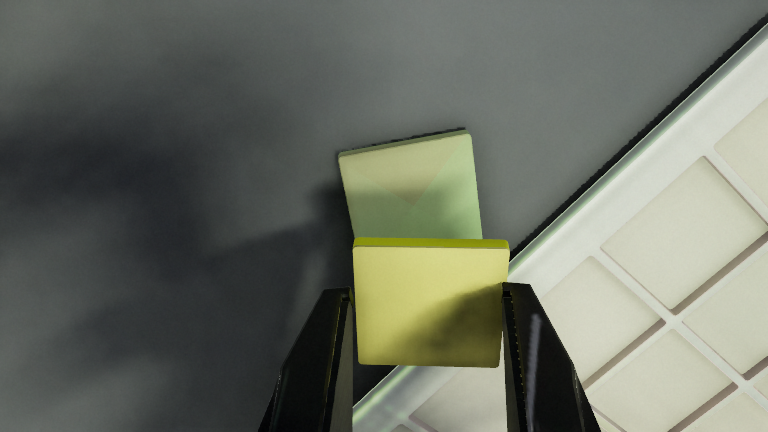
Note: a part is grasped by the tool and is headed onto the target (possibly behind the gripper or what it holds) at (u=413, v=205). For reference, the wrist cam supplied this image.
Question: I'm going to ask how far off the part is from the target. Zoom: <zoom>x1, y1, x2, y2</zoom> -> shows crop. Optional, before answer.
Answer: <zoom>280, 40, 630, 390</zoom>
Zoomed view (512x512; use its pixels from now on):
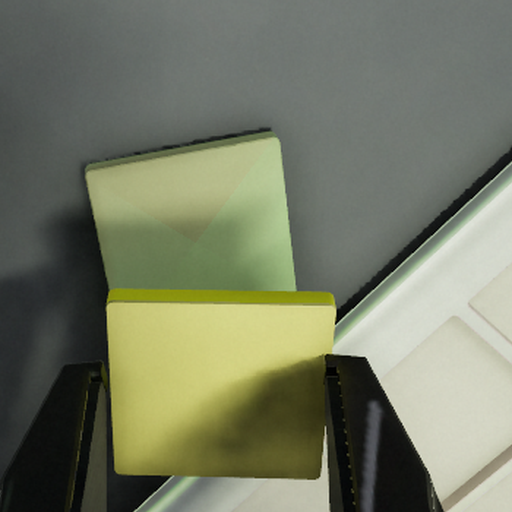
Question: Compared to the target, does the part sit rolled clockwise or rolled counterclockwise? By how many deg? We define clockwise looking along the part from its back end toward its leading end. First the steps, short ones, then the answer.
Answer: Across its leading end, its midline runs from (112,377) to (326,382)
Matched to the target, that would run from (114,390) to (326,369)
So it's rolled about 8° clockwise
Final answer: clockwise, 8°
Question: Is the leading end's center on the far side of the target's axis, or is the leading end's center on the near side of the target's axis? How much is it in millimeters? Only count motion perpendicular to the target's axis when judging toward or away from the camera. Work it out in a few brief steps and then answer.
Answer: Leading end at (218,380), target at (195,242)
Gap along the axis ≈ 20.8 mm
Pushed straight on, it lands at (199,301)
Its miss has a component of 57.6 px to the far side
Scale that way ≈ 6.23 px/mm
Offset = 57.6 / 6.23 = 9.2 mm
Final answer: far side, 9.2 mm
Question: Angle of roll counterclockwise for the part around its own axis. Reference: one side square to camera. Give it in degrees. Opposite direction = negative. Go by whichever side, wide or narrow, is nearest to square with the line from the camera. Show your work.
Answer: Across its leading end, its midline runs from (112,377) to (326,382)
Square to the camera, that would run from (112,379) to (326,380)
So it's rolled about 1° clockwise
Final answer: -1
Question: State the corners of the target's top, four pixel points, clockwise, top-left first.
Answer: (83,171), (280,135), (299,307), (118,340)
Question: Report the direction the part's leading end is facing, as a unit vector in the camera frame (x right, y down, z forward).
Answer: [0.06, -0.50, 0.87]
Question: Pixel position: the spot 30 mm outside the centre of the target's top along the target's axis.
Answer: (226,354)
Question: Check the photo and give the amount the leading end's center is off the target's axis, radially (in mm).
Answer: 9.4 mm
